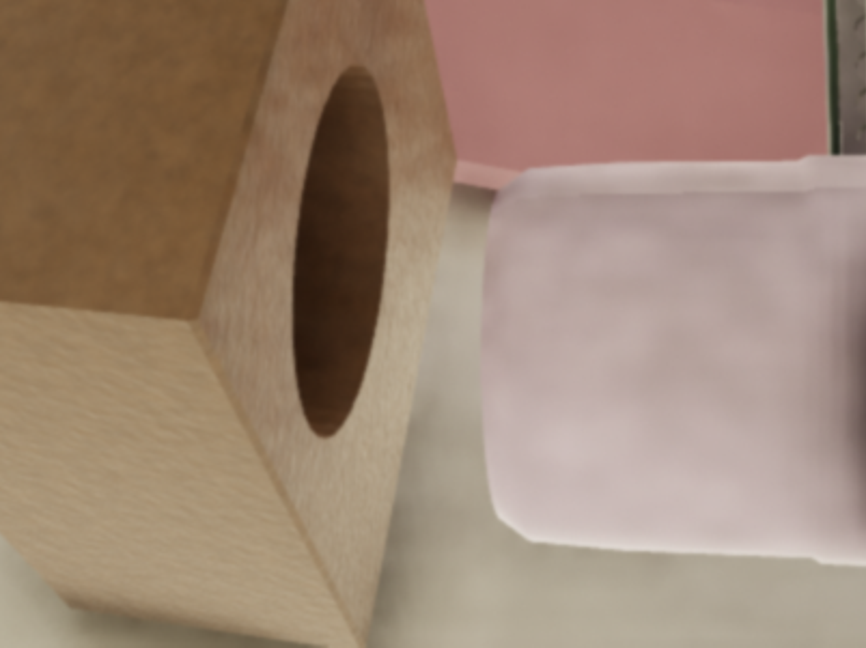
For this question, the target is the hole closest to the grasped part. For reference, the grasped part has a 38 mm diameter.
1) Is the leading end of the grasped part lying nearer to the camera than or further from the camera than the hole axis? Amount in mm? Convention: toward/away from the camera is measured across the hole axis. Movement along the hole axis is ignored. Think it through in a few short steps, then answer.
Leading end at [502, 350], hole at [346, 248]
Gap along the axis ≈ 17.8 mm
Pushed straight in, it lands at [330, 332]
Its miss has a component of 7.1 px nearer to the camera
Scale that way ≈ 2.37 px/mm
Offset = 7.1 / 2.37 = 3.0 mm
=> Nearer, 3.0 mm

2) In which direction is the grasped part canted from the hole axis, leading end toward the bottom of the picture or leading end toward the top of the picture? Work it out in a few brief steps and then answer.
Leading end at [502, 350]
30 mm back along its center line: [813, 354]
If it were straight, that would be at [813, 382]
The difference has a component of 27.0 px toward the top of the picture
At about 10.63 px/mm, that's 27.0 / 10.63 = 2.5 mm
Its back end leans asin(2.5 / 30) = 5° that way, so its leading end points toward the bottom of the picture
=> Down

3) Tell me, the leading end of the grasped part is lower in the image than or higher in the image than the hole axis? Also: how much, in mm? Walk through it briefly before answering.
Leading end at [502, 350], hole at [346, 248]
Gap along the axis ≈ 17.8 mm
Pushed straight in, it lands at [330, 332]
Its miss has a component of 85.1 px toward the bottom of the picture
Scale that way ≈ 9.76 px/mm
Offset = 85.1 / 9.76 = 8.7 mm
=> Lower, 8.7 mm

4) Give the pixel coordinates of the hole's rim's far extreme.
[386, 256]

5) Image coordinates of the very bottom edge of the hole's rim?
[327, 438]

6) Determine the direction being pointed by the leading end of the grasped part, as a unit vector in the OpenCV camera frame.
[-0.98, 0.03, 0.20]

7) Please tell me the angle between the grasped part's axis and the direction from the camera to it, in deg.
83°

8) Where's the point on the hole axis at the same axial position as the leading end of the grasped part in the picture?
[514, 263]
